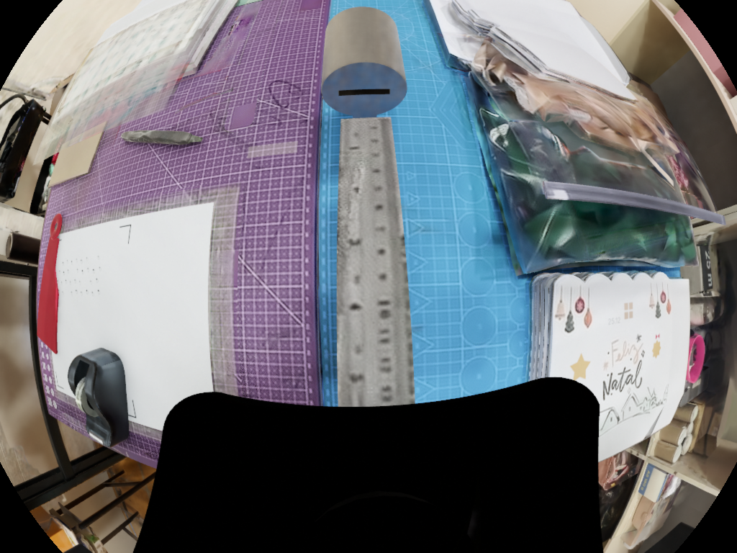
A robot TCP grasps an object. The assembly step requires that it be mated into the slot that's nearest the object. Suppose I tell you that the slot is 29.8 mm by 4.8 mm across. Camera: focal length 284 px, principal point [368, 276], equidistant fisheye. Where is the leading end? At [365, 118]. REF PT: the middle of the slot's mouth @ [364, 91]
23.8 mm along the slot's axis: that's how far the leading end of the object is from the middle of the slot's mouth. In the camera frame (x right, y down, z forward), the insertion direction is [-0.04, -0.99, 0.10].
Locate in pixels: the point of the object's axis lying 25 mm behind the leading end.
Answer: [367, 151]

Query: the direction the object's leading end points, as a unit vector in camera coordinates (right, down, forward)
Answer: [-0.03, -0.95, 0.32]

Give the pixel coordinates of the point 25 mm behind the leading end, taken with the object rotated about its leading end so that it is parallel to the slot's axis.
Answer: [367, 158]

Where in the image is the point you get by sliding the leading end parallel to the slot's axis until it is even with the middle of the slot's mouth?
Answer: [364, 87]

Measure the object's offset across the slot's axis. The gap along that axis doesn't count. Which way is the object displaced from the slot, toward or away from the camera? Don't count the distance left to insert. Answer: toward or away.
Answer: toward

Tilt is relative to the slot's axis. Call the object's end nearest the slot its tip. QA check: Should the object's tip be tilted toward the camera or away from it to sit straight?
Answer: The tip should be tilted 13.2° toward the camera.

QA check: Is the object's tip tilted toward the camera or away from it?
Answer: The tip is tilted 13.2° away from the camera.

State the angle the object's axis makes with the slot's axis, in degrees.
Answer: 13.2
